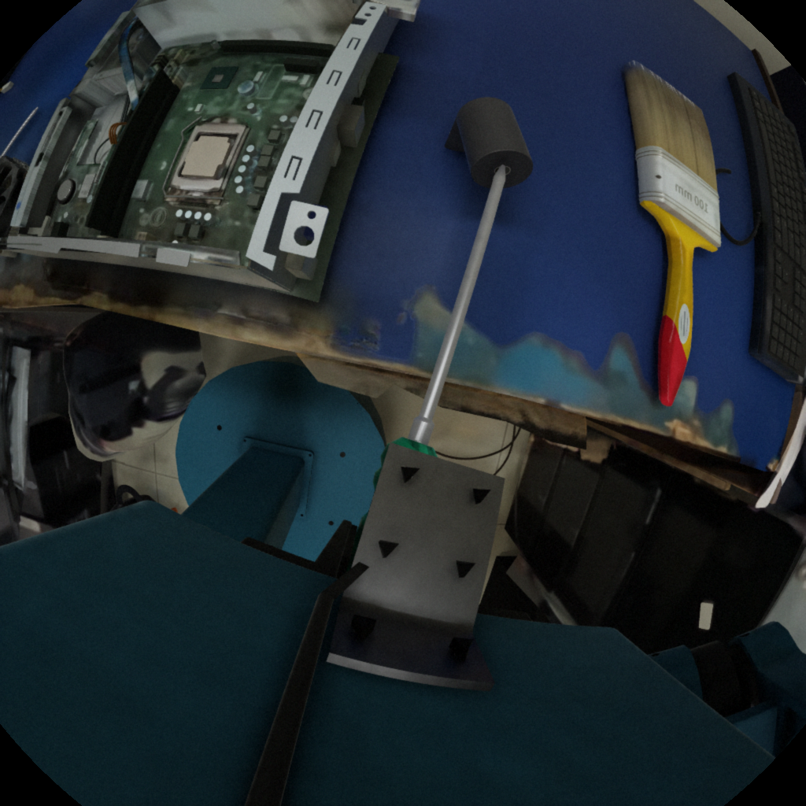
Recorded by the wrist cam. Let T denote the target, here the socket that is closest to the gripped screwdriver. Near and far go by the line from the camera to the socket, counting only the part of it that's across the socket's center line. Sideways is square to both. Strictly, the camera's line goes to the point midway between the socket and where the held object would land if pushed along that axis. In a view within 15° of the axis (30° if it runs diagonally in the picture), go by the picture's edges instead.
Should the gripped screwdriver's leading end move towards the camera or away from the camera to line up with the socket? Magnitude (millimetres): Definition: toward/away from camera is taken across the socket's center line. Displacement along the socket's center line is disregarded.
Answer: Away, 8 mm

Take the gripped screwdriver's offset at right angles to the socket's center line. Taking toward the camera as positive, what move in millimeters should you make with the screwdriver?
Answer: -8 mm

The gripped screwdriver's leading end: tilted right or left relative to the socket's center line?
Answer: Right

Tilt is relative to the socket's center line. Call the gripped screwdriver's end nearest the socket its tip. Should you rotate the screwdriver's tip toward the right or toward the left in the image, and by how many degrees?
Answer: Toward the left, 22°

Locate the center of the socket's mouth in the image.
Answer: (502, 170)

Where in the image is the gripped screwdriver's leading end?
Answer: (503, 165)

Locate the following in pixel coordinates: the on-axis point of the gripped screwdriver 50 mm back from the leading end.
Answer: (482, 234)

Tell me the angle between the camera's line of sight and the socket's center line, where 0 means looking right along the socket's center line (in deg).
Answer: 52°

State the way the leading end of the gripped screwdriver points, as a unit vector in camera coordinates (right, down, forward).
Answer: [0.32, -0.94, 0.06]

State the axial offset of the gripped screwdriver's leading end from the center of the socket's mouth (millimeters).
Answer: 3 mm

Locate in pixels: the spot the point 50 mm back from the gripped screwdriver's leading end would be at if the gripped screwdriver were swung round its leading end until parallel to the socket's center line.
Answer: (524, 242)

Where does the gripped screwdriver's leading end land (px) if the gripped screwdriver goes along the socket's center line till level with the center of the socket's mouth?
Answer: (502, 162)
